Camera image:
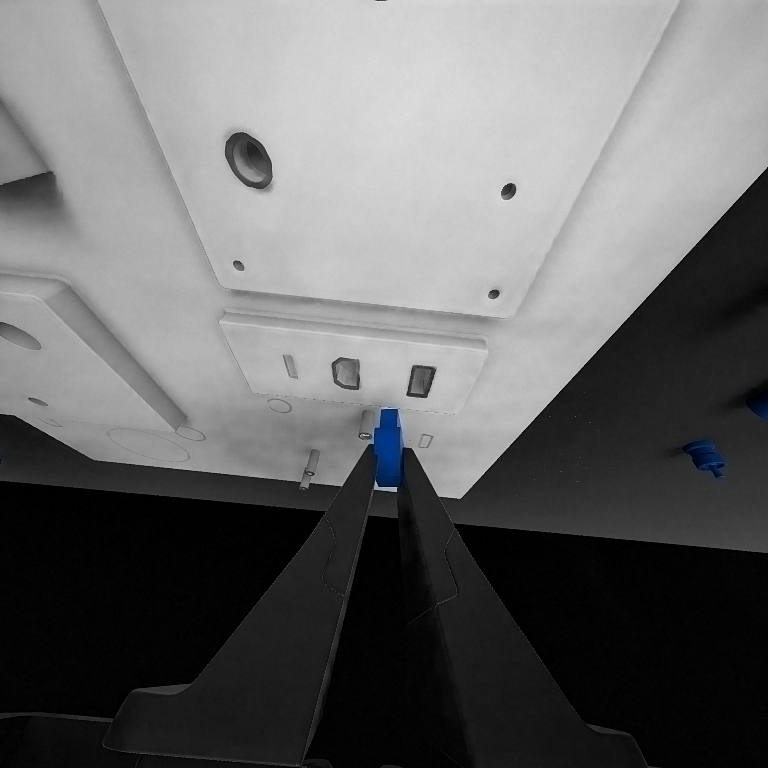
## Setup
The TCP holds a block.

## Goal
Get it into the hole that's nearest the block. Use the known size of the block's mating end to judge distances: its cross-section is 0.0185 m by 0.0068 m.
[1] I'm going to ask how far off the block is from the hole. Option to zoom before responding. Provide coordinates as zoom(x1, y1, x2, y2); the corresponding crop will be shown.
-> zoom(300, 330, 490, 520)
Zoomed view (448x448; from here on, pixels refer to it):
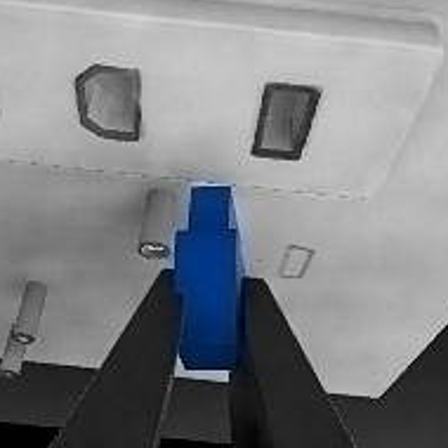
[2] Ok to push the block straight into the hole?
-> Not yet. Twist the block 13 deg clockwise, as seen from its rear end. Shift the block 12.4 mm right and 3.0 mm farther from the camera. Then slide it straight in.
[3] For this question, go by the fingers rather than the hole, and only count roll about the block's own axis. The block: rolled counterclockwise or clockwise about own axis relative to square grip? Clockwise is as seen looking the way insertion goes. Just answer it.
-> counterclockwise
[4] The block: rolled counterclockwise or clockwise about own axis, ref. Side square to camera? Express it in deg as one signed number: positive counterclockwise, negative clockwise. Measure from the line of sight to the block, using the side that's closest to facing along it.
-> 9
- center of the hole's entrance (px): (284, 124)
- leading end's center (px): (217, 216)
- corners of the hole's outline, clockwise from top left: (274, 90), (311, 94), (293, 154), (259, 150)
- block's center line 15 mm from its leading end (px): (213, 292)
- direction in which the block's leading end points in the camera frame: [0.07, -0.74, 0.67]
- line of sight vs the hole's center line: 49 deg
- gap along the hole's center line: 25.3 mm
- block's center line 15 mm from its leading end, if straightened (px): (212, 293)
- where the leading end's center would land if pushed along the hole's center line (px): (224, 113)
